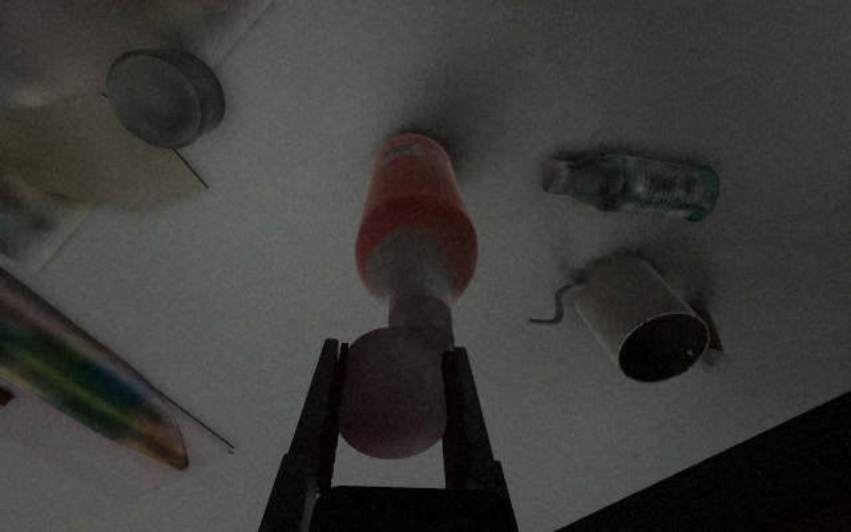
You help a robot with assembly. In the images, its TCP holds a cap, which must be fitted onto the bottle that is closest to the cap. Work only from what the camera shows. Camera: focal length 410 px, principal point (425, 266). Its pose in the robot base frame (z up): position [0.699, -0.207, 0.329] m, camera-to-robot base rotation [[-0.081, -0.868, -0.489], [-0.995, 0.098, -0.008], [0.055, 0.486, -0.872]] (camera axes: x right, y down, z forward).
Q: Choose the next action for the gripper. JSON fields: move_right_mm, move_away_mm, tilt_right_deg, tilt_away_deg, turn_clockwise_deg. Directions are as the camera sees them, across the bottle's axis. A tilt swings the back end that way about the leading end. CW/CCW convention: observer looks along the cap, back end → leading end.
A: {"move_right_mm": 9.6, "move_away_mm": 6.0, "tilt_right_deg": 0, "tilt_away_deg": 0, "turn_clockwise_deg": 0}
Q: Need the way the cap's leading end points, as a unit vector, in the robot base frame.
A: [-0.01, 0.00, -1.00]
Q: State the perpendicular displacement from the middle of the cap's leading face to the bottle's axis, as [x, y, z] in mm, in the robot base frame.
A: [-6.7, -9.1, 0.0]
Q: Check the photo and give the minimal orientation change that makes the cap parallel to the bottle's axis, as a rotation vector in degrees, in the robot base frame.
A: [0, 0, 0]
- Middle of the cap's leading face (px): (394, 367)
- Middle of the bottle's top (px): (422, 351)
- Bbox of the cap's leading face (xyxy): [343, 327, 443, 402]
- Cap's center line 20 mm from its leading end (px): (392, 418)
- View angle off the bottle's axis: 41 degrees
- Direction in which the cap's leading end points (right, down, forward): [-0.05, -0.48, 0.87]
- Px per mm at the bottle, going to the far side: 2.2
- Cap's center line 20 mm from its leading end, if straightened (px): (393, 418)
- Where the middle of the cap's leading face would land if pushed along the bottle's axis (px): (394, 339)
